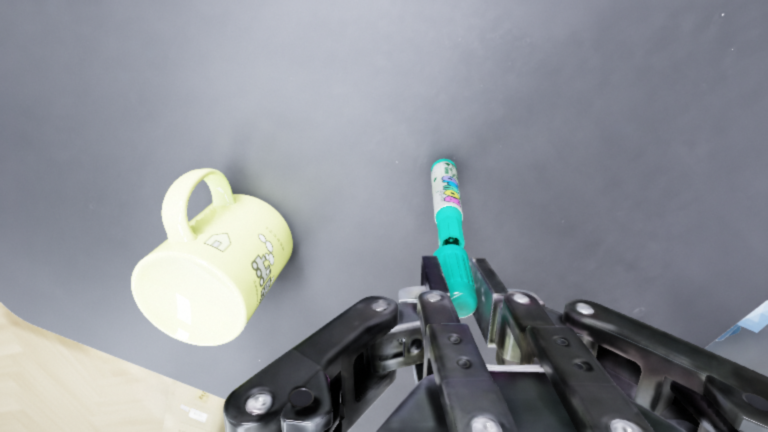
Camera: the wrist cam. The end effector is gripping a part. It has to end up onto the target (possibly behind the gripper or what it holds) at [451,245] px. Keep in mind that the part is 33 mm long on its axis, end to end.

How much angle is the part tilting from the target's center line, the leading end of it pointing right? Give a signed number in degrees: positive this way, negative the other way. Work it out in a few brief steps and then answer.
Leading end at [449, 259]
30 mm back along its center line: [458, 302]
If it were straight, that would be at [453, 299]
The difference has a component of 5.3 px right
At about 2.49 px/mm, that's 5.3 / 2.49 = 2.1 mm
Its tail end leans asin(2.1 / 30) = 4° that way, so its leading end points left
=> -4
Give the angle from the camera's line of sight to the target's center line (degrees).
31
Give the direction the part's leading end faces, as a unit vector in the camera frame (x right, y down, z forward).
[0.03, -0.49, 0.87]
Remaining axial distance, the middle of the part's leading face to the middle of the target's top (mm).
12.7 mm
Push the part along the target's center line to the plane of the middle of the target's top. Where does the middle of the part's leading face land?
[448, 245]
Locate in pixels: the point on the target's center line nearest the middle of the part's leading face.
[453, 259]
